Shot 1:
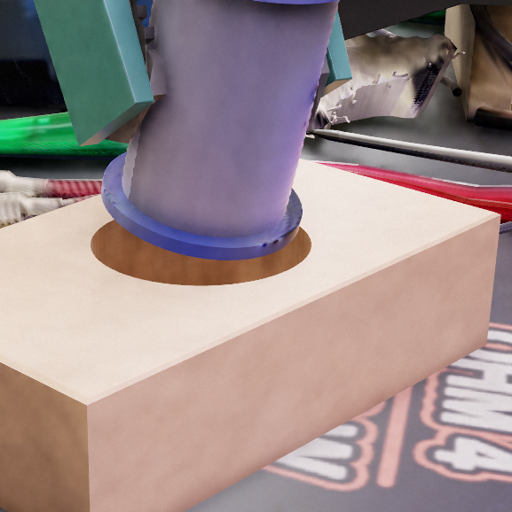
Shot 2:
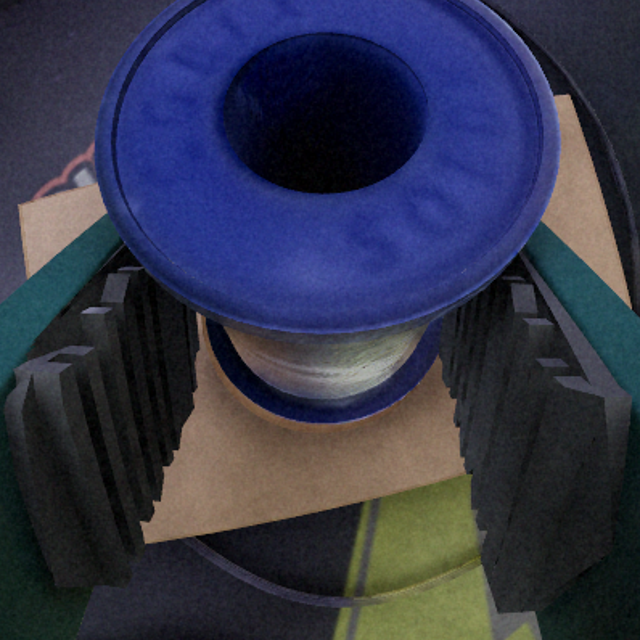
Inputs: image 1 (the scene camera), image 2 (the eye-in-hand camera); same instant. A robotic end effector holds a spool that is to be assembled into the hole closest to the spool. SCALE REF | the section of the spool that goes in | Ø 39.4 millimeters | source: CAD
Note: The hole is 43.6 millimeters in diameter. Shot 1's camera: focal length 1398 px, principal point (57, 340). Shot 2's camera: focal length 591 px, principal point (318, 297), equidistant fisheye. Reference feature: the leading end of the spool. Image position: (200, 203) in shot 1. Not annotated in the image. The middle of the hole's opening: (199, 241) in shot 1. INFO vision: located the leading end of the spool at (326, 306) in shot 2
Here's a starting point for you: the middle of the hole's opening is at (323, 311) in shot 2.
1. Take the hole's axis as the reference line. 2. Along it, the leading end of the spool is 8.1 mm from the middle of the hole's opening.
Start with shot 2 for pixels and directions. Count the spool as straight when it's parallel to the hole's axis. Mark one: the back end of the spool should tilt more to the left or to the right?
right
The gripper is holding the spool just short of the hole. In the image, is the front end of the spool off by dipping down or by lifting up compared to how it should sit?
down
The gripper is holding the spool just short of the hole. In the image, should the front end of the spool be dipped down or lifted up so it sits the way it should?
up
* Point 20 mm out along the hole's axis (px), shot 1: (200, 144)
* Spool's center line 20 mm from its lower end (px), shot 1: (220, 112)
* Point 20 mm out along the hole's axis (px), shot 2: (329, 299)
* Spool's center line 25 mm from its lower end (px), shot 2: (325, 239)
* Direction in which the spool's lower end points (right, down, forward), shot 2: [0.02, 0.34, 0.94]
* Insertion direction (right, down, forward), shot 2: [-0.04, 0.11, 0.99]
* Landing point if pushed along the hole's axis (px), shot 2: (324, 310)
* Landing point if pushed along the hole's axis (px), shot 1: (199, 241)
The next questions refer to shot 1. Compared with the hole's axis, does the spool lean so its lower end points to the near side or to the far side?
Far side
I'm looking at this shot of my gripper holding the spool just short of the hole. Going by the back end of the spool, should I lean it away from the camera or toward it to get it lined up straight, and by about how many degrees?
Away from the camera, 10°
